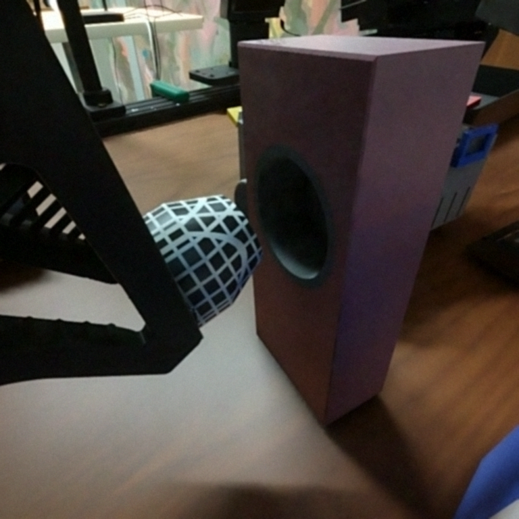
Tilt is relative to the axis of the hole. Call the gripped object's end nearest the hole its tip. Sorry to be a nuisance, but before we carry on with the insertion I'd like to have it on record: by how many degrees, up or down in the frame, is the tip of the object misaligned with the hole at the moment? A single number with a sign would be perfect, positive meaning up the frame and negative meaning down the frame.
+15.5°
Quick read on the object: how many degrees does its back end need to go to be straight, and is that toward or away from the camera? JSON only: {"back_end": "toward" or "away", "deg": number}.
{"back_end": "toward", "deg": 7.3}
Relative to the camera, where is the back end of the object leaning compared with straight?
Away from the camera
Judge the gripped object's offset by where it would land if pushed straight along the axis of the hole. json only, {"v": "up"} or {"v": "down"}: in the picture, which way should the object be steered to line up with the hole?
{"v": "down"}
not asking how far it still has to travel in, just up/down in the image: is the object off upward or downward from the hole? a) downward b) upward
b
